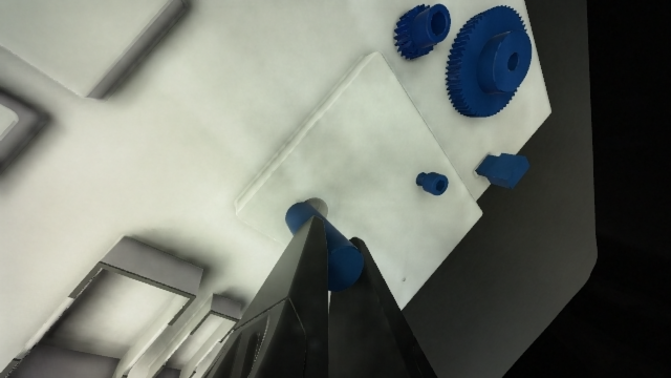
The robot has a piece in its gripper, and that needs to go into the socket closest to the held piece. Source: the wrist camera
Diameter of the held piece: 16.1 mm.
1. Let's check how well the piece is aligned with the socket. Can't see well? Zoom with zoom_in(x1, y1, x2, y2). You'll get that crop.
zoom_in(220, 160, 350, 290)
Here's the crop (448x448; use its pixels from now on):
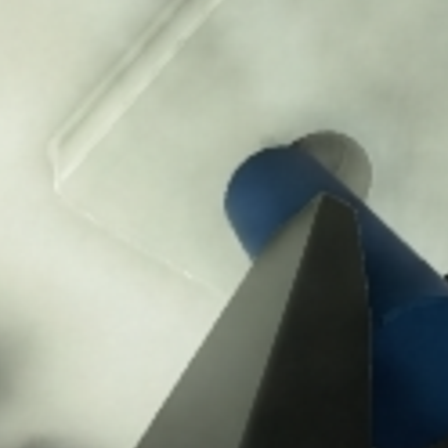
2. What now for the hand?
Swing the piece's back end 3 degrees to the left and 4 degrees toward the bottom of the picture, pivoting on its leading end. Shift the piece 7.6 mm to the right. Then slide it straight in.
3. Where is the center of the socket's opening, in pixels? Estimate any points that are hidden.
(321, 182)
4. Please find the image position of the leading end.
(277, 196)
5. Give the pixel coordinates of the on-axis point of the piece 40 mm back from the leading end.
(382, 329)
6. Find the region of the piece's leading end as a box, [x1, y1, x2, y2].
[223, 144, 328, 246]
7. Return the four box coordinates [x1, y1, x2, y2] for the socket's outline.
[268, 132, 371, 231]
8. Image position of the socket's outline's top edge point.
(319, 132)
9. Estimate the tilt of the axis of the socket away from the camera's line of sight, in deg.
29 degrees
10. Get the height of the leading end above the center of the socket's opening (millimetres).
2.8 mm
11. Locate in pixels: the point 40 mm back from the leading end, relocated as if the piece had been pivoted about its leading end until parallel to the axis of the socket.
(366, 357)
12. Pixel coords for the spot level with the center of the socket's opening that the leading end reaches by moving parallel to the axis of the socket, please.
(273, 188)
